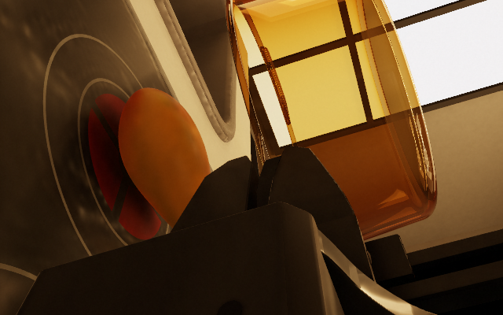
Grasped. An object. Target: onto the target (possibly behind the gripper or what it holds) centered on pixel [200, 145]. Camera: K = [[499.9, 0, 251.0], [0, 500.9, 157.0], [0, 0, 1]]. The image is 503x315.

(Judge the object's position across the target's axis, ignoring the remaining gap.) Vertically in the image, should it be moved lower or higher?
Higher
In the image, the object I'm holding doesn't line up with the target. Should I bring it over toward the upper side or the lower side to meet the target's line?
upper
